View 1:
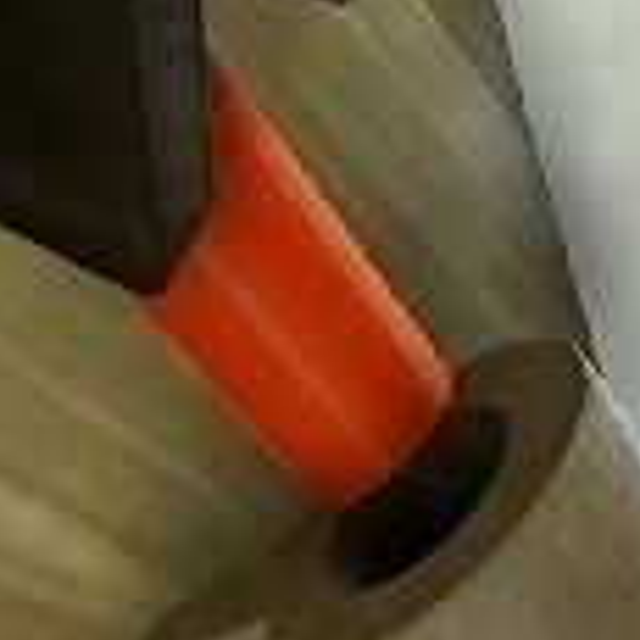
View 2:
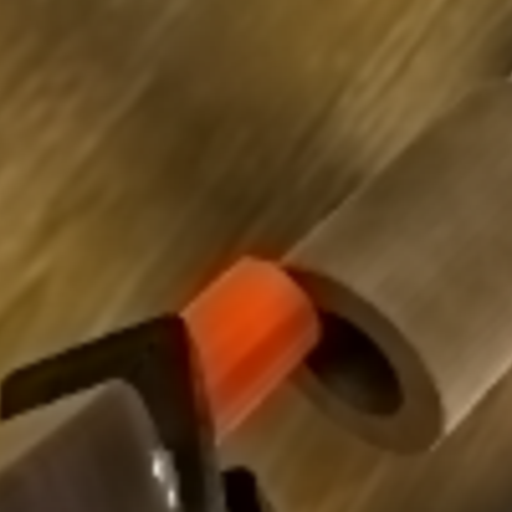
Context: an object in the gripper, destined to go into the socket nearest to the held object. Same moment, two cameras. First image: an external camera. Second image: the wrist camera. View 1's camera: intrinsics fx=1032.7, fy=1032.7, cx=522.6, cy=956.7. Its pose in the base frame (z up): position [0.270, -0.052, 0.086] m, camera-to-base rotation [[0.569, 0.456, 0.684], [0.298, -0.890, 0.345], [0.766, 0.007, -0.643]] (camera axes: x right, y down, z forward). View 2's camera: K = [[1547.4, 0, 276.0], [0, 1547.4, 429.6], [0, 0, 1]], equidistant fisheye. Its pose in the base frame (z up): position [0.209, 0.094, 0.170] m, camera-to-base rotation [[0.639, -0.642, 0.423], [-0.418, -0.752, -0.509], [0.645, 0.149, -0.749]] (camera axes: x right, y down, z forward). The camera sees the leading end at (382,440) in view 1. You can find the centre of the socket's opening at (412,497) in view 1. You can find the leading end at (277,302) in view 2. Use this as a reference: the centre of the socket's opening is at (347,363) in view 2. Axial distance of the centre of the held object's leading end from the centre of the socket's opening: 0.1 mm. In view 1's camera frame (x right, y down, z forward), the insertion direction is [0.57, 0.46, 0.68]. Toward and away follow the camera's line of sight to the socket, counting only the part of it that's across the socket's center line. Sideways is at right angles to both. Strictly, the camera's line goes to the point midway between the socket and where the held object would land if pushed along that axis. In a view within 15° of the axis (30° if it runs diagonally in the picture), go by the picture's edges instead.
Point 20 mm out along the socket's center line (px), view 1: (189,233)
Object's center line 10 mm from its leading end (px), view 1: (290,328)
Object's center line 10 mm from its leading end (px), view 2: (224,352)
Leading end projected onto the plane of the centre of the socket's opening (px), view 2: (278,302)
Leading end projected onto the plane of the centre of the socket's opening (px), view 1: (383,441)
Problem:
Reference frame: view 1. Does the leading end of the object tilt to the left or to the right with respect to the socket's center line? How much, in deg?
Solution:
0.0°
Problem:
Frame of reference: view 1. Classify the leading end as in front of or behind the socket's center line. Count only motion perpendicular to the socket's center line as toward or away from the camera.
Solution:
Behind
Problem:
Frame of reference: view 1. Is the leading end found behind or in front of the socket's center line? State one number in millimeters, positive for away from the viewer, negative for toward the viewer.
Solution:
11.4
